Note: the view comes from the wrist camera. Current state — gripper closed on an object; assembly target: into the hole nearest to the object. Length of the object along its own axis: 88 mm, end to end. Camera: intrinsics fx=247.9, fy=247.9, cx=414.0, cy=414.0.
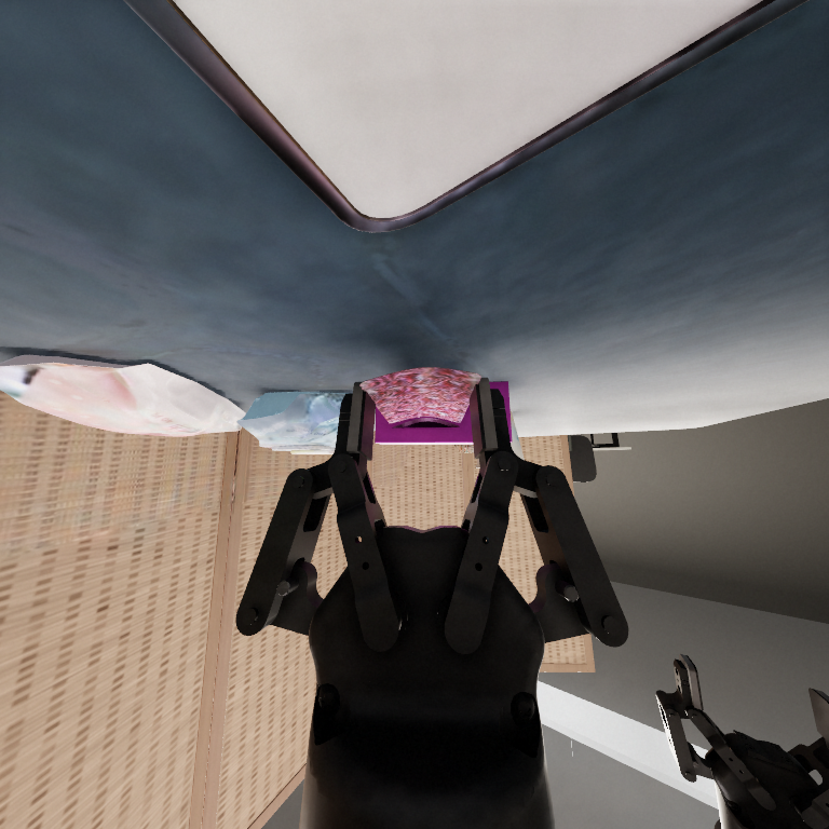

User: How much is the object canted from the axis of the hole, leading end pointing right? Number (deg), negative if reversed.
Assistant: 0
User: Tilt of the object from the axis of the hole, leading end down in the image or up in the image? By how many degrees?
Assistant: 6 degrees down
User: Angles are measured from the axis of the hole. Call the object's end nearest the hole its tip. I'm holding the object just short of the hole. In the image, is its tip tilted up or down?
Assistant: Down
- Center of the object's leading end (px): (424, 419)
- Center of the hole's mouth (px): (425, 422)
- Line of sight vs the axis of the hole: 8 degrees
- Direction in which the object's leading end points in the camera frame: [0.07, 0.26, 0.96]
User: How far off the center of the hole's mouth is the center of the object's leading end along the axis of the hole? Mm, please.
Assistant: Unclear from nearly end-on: roughly 14 to 36 mm. A side view would settle it.
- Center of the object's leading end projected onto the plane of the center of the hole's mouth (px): (425, 423)
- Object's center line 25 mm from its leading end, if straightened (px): (424, 414)
